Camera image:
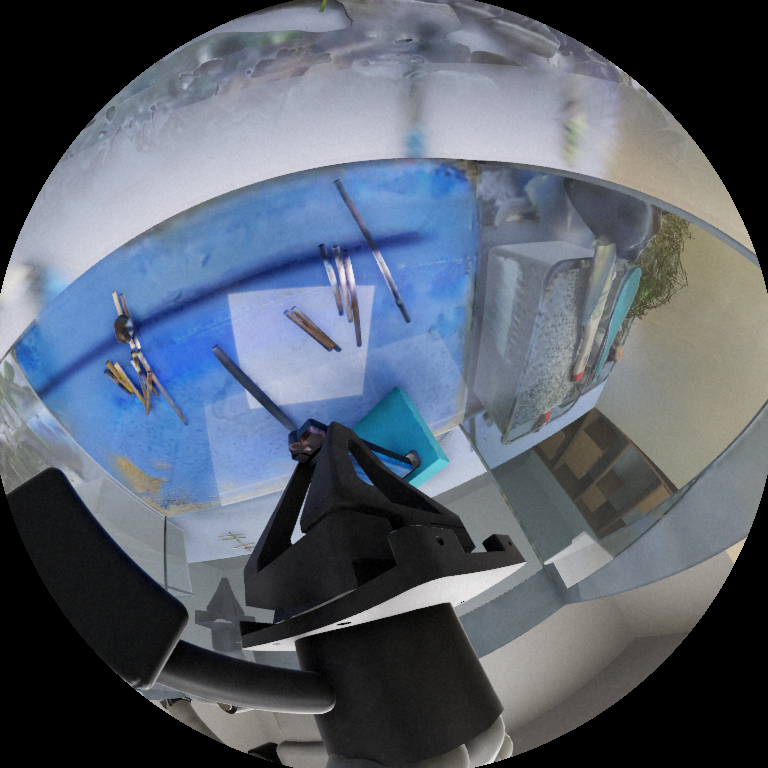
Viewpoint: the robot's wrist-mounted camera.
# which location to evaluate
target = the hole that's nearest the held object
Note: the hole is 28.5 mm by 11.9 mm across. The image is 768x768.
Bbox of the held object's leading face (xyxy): [384, 457, 415, 490]
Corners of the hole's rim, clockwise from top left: (384,474), (412,451), (419,464), (389,487)
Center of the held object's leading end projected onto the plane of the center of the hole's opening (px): (400,474)
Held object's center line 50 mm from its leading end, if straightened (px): (347,459)
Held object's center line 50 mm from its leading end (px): (345,456)
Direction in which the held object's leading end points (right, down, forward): [0.67, 0.43, 0.61]
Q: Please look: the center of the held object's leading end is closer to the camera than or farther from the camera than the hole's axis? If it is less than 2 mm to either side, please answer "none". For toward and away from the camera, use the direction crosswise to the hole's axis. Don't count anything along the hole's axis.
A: none
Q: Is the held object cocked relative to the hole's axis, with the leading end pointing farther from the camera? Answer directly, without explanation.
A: No
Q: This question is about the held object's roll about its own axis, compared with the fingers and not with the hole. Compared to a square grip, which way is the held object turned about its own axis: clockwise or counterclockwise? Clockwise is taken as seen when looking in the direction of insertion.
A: Clockwise
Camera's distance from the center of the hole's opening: 19.7 cm
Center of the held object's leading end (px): (399,474)
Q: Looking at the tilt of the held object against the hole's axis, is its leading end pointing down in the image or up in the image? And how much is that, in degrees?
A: Down, 2 degrees
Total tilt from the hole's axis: 3 degrees
